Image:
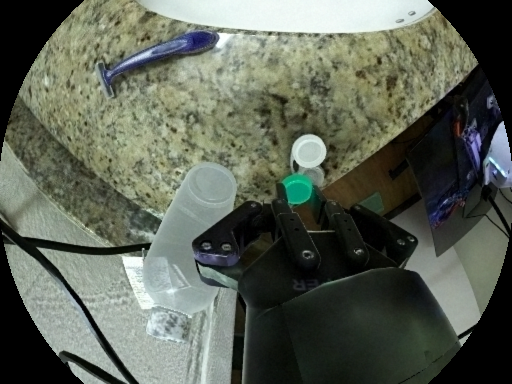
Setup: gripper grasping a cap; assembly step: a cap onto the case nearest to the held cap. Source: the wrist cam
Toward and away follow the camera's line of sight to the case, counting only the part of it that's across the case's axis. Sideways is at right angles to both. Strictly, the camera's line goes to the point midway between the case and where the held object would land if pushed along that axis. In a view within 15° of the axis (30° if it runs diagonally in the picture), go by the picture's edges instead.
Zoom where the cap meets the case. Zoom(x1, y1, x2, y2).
zoom(230, 120, 340, 230)
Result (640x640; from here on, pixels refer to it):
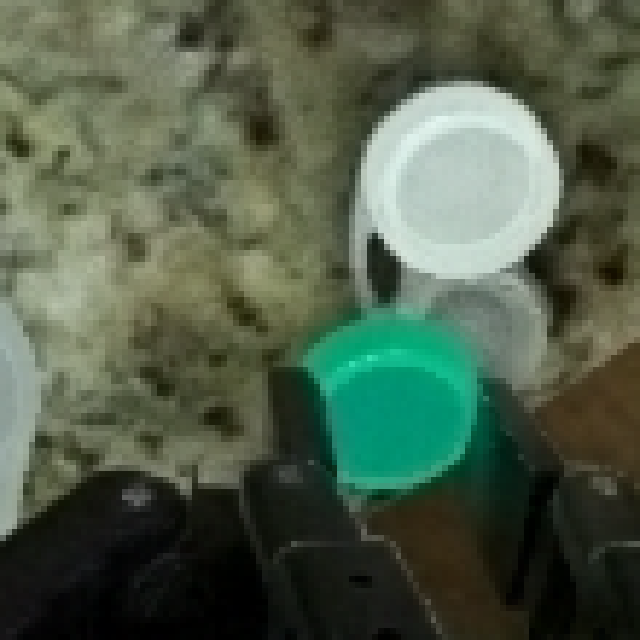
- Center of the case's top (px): (472,349)
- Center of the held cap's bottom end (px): (384,391)
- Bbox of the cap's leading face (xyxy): [291, 314, 475, 459]
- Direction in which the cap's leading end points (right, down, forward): [0.04, -0.66, 0.75]
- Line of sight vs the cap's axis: 41 degrees
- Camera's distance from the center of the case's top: 18.3 cm
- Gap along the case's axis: 9 mm
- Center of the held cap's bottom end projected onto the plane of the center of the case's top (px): (376,357)
